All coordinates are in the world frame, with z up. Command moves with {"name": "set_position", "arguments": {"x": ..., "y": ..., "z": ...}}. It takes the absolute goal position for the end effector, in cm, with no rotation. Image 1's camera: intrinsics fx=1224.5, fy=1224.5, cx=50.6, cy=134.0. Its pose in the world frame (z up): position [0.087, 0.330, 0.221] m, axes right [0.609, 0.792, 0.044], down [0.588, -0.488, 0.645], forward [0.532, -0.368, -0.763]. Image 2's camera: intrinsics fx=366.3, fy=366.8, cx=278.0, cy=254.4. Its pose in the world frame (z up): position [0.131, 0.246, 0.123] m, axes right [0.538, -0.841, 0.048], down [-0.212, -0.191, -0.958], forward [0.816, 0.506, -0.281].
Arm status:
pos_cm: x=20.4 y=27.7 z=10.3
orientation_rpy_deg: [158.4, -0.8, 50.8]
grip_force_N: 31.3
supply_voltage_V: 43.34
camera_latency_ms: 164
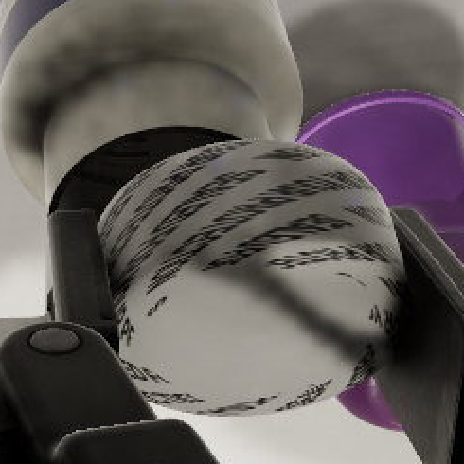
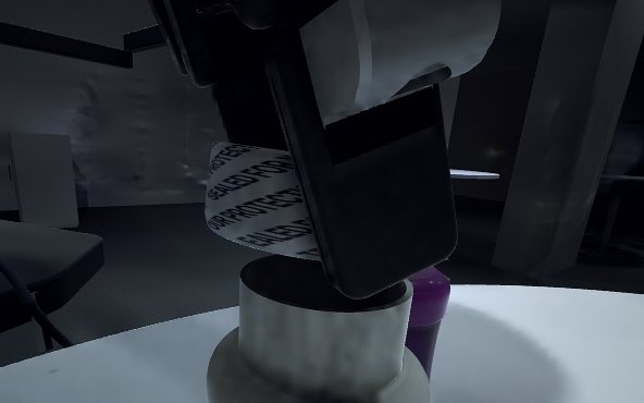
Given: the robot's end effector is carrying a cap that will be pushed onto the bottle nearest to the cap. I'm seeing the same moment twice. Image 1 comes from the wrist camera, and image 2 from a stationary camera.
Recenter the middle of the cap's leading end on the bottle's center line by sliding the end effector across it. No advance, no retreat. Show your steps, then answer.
Now at x=20.4 y=27.7 z=10.3
Move by x=-0.3 y=-0.8 z=0.0
x: 20.4 - 0.3 = 20.1
y: 27.7 - 0.8 = 26.9
z: 10.3 + 0.0 = 10.3
So: {"name": "set_position", "arguments": {"x": 20.1, "y": 26.9, "z": 10.3}}
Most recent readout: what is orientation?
[158.4, -0.8, 50.8]
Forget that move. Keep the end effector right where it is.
{"name": "set_position", "arguments": {"x": 20.4, "y": 27.7, "z": 10.3}}
